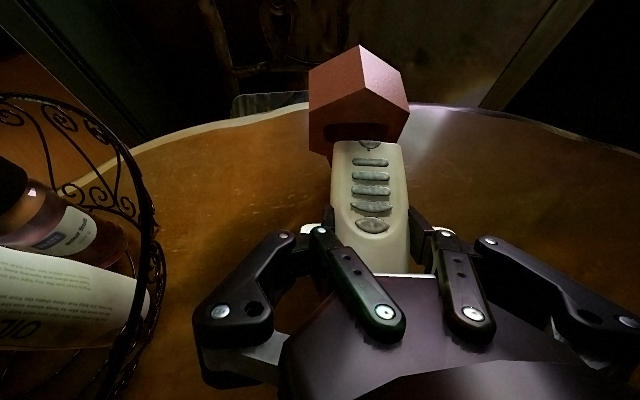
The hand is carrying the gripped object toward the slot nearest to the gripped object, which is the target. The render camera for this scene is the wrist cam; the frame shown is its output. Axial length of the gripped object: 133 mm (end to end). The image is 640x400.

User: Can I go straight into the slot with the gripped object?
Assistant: Not yet. Tilt the gripped object's tail end 5° right and 4° towards the camera, pivoting on its leading end. Move the gripped object 6.6 mm left and 4.4 mm away from the camera. Then push it straight in.
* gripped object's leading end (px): (365, 148)
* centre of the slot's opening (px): (355, 134)
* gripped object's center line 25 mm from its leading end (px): (366, 178)
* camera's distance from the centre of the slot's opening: 20.7 cm
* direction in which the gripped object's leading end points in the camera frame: [0.04, -0.92, 0.39]
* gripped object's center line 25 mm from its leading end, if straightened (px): (369, 176)
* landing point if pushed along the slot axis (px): (363, 128)
